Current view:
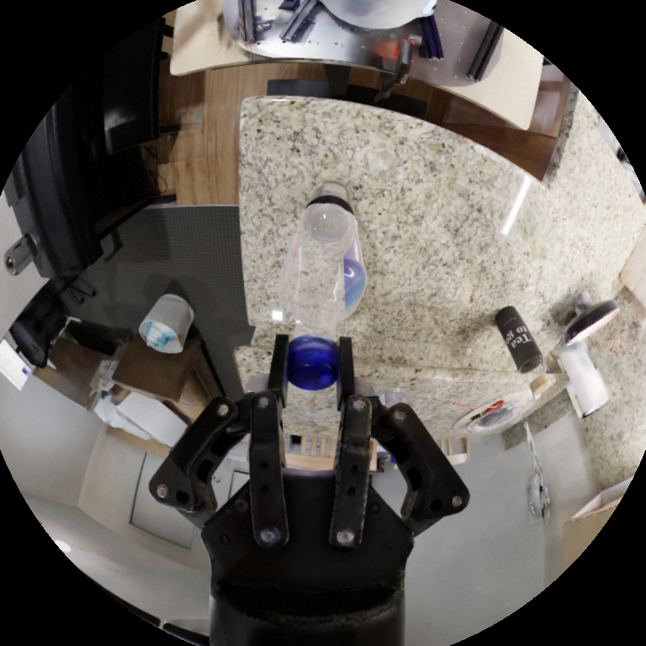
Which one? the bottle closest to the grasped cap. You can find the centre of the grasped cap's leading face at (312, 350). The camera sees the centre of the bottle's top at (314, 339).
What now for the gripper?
Swing the grasped cap's rear end 3° left, pivoting on its leading end. Move the grasped cap 2 mm toward the camera. Then push it straight on.
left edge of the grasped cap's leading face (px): (287, 349)
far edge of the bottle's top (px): (313, 352)
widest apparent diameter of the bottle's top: 42 px
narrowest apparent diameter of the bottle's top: 27 px
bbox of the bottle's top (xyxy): [293, 325, 335, 352]
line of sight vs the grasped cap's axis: 52°
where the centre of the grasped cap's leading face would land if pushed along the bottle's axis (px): (313, 341)
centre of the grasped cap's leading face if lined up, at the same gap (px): (313, 348)
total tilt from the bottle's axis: 3°
